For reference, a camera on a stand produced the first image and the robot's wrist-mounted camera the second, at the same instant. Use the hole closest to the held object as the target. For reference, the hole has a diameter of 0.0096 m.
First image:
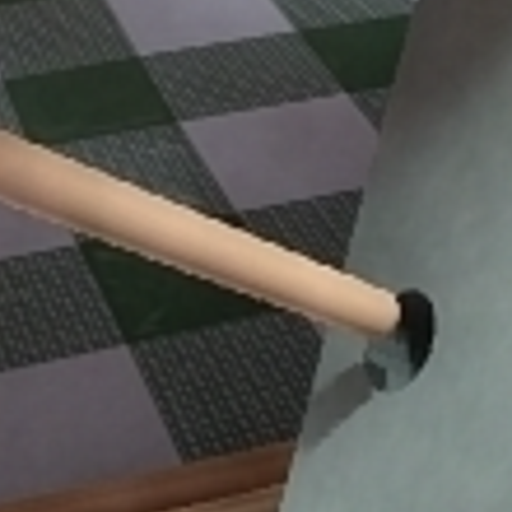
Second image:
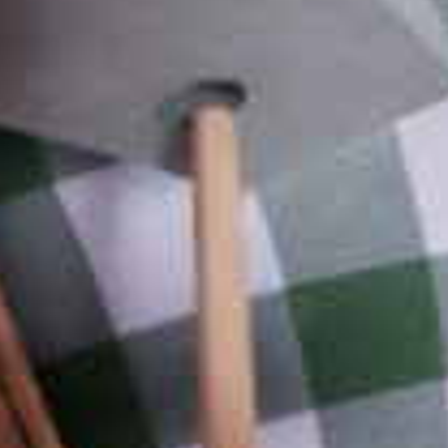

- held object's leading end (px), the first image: (392, 320)
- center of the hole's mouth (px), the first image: (399, 341)
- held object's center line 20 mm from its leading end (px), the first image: (183, 239)
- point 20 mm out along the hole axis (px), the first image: (214, 270)
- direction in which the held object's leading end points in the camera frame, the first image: [0.85, 0.36, 0.38]
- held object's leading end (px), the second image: (212, 112)
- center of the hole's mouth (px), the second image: (200, 105)
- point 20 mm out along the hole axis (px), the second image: (256, 259)
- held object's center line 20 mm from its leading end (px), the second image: (221, 286)
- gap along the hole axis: 2 mm
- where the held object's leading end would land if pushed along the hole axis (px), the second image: (205, 94)
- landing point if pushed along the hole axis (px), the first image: (413, 329)
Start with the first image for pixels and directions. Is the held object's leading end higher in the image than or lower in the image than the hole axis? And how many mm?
1 mm higher
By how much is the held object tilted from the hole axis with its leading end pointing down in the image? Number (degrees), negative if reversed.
0.1
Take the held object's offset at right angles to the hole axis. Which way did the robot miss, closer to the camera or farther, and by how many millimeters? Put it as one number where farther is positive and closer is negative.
-1 mm
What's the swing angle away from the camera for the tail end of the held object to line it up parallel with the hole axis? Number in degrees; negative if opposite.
-14.9
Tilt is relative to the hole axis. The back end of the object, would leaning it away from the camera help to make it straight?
No
